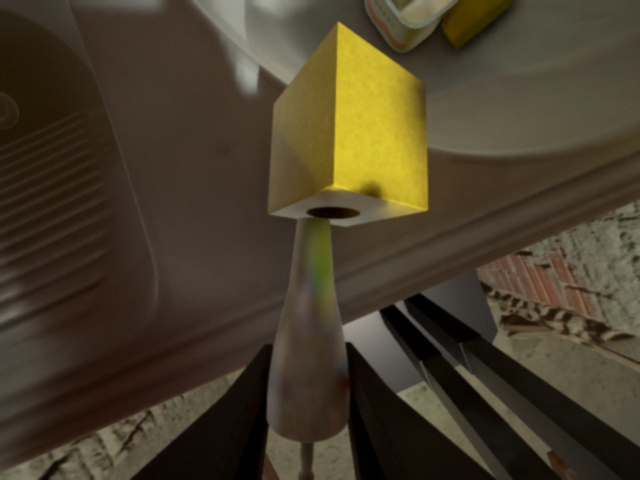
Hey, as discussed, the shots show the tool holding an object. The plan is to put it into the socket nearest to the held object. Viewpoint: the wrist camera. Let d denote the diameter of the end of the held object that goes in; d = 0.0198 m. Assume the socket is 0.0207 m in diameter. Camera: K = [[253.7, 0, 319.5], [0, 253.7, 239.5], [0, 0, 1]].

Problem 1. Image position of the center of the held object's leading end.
(313, 219)

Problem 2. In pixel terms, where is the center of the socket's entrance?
(333, 213)

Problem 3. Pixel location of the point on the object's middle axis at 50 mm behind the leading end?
(309, 357)

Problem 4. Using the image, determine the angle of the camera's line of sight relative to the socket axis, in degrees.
77 degrees

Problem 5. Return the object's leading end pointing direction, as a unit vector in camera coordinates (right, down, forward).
[0.03, -1.00, 0.03]

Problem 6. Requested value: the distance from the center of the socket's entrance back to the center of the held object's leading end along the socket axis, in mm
3.3 mm

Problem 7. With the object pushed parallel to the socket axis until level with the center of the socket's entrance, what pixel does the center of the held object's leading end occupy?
(314, 210)

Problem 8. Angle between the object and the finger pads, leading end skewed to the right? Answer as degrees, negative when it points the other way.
2

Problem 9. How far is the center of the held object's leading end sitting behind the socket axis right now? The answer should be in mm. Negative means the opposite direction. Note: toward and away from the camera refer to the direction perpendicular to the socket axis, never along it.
-4.2

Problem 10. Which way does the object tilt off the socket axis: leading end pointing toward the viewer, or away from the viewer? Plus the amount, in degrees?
toward, 5 degrees

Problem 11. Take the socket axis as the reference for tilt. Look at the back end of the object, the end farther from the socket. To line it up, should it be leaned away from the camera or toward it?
Toward it
